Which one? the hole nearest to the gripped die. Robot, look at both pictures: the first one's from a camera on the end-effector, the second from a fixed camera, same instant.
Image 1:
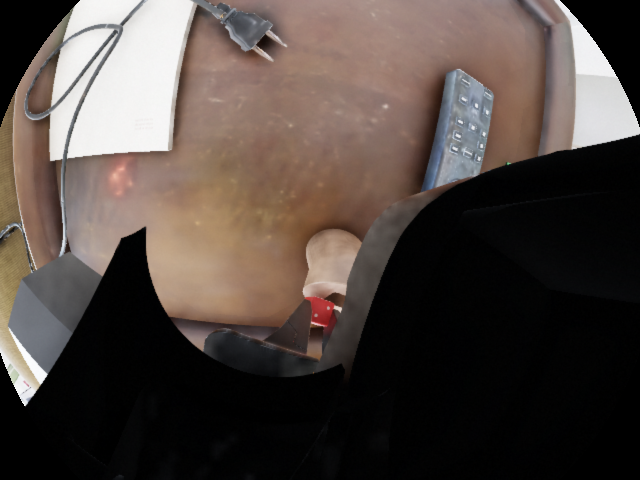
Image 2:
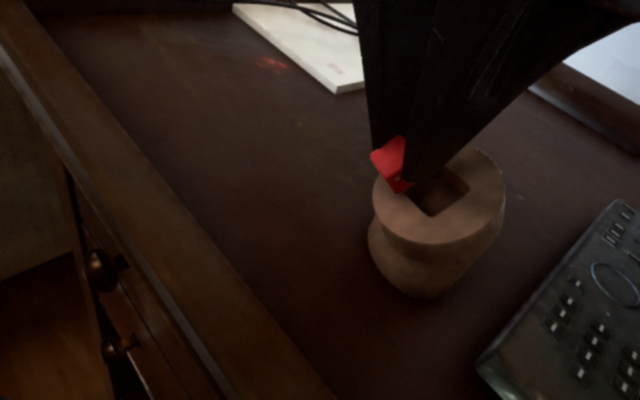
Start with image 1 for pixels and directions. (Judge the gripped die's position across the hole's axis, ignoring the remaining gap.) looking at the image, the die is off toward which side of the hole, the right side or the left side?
the left side
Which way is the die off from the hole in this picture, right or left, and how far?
Left, 12.8 mm
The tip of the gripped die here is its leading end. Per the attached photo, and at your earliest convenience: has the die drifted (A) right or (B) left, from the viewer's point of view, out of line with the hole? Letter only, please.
B
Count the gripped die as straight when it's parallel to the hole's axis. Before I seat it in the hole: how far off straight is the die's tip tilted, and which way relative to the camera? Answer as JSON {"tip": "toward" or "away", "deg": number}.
{"tip": "toward", "deg": 11}
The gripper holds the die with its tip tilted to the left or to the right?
The tip is tilted to the right.
